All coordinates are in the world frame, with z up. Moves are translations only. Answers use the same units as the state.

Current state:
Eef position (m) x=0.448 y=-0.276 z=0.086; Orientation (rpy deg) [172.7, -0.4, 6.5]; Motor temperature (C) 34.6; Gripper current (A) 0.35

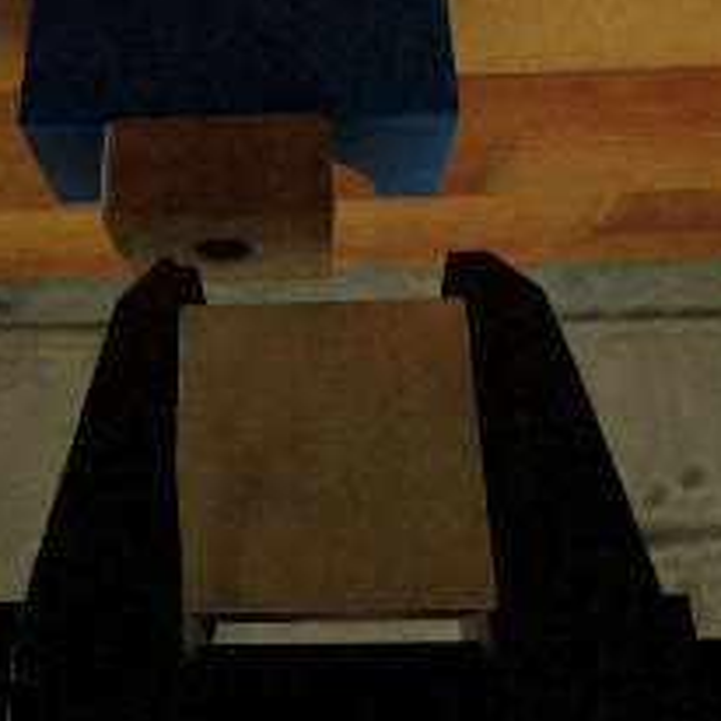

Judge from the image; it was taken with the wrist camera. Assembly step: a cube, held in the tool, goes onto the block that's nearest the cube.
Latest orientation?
[172.7, -0.4, 6.5]
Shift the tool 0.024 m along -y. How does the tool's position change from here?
x=0.000 y=-0.024 z=0.000
